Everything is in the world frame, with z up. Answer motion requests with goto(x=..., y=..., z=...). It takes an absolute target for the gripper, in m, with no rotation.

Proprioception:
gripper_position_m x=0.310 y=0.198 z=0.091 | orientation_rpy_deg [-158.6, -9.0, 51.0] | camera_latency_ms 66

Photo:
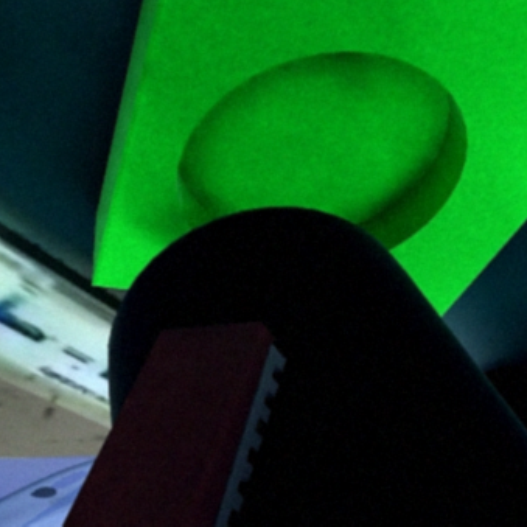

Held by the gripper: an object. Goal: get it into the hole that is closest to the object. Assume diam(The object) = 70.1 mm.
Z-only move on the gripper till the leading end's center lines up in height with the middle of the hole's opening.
goto(x=0.310, y=0.198, z=0.061)
